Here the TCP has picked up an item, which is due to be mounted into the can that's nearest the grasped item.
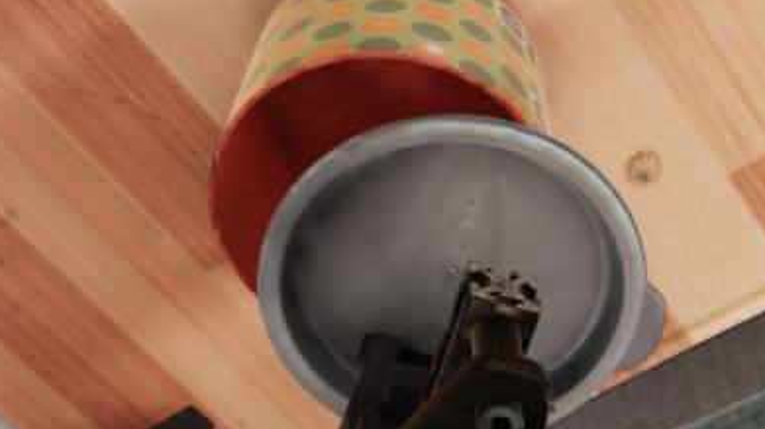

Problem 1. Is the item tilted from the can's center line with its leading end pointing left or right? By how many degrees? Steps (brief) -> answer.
Leading end at x=452, y=275
10 mm back along its center line: x=452, y=307
If it were straight, that would be at x=451, y=310
The difference has a component of 1.2 px right
At about 5.97 px/mm, that's 1.2 / 5.97 = 0.2 mm
Its tail end leans asin(0.2 / 10) = 1° that way, so its leading end points left
Answer: left, 1°
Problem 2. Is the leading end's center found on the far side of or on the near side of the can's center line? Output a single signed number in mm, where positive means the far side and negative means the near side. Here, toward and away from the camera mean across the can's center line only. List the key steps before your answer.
Leading end at x=452, y=275, can at x=382, y=211
Gap along the axis ≈ 12.8 mm
Pushed straight in, it lands at x=453, y=235
Its miss has a component of 17.8 px to the far side
Scale that way ≈ 4.56 px/mm
Offset = 17.8 / 4.56 = 3.9 mm
Answer: 3.9
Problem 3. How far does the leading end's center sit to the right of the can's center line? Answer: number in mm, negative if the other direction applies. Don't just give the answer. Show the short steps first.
Leading end at x=452, y=275, can at x=382, y=211
Gap along the axis ≈ 12.8 mm
Pushed straight in, it lands at x=453, y=235
Its miss has a component of 72.7 px right
Scale that way ≈ 5.45 px/mm
Offset = 72.7 / 5.45 = 13.3 mm
Answer: 13.3
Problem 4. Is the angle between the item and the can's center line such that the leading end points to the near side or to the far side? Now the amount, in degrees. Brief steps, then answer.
If it were straight, the item would be seen about 35° from end-on
It's seen about 32° from end-on
Its tail end leans 35 - 32 = 3° to the near side, so its leading end points to the far side
Answer: far side, 3°
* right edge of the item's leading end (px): x=610, y=286
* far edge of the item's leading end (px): x=440, y=401
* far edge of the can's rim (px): x=374, y=343
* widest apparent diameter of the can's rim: 336 px
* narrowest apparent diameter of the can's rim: 282 px
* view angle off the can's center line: 33°
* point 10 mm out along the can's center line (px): x=378, y=242
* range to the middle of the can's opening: 20.7 cm
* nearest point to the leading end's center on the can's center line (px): x=377, y=251
